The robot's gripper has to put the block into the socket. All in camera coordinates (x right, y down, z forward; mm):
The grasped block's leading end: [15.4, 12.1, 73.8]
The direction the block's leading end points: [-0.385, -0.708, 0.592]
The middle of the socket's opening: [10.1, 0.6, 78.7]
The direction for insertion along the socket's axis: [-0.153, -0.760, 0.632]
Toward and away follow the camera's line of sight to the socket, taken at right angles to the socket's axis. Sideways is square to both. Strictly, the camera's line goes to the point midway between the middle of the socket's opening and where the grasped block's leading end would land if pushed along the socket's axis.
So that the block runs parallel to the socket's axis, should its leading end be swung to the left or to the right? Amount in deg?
right, 13°
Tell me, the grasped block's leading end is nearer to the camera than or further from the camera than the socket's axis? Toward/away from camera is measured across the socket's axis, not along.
further
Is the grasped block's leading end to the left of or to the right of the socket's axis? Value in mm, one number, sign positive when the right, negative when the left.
2.2
